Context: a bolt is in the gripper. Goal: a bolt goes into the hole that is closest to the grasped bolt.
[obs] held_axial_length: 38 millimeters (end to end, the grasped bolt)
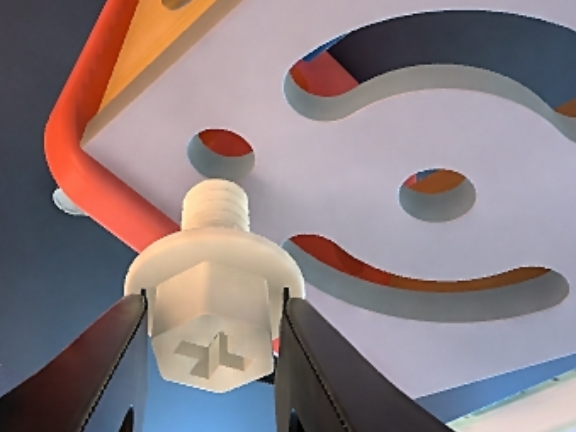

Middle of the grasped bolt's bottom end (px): x=217, y=197
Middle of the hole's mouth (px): x=220, y=156
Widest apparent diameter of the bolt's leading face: 57 px
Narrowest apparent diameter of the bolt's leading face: 43 px
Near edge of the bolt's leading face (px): x=223, y=175
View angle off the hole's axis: 42.0°
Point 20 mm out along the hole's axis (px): x=201, y=222
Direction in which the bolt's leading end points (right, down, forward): [0.01, -0.54, 0.84]
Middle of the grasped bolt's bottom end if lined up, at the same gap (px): x=215, y=173
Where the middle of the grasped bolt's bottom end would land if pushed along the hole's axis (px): x=222, y=180
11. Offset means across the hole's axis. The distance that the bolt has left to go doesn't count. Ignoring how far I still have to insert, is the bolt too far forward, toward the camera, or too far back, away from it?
It's too far back.
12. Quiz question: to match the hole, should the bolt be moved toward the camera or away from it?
Toward it
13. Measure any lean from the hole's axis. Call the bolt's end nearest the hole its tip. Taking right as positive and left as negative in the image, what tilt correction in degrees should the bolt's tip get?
10.2°
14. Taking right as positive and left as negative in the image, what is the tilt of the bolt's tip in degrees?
-10.2°
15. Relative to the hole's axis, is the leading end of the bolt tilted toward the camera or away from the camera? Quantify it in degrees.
Away, 4.9°
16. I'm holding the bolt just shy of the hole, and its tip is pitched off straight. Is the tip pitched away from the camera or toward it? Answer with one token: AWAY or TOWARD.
AWAY
